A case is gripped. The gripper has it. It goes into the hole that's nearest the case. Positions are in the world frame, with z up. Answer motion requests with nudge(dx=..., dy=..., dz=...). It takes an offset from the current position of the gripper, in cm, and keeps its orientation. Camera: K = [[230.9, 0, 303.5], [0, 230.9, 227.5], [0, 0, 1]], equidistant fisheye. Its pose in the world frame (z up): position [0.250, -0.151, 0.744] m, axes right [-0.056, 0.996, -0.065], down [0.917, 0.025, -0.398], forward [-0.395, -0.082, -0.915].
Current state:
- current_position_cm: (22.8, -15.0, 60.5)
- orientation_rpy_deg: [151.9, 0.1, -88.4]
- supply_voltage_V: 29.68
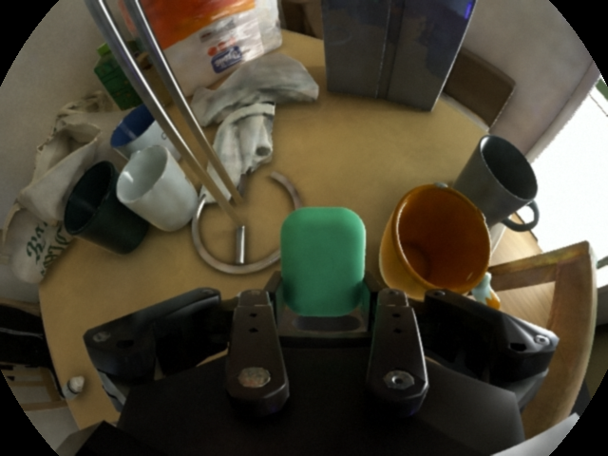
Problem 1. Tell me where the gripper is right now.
(22.8, -15.0, 60.5)
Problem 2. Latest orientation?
[151.9, 0.1, -88.4]
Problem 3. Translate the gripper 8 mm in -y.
nudge(dx=0.0, dy=-0.8, dz=0.0)
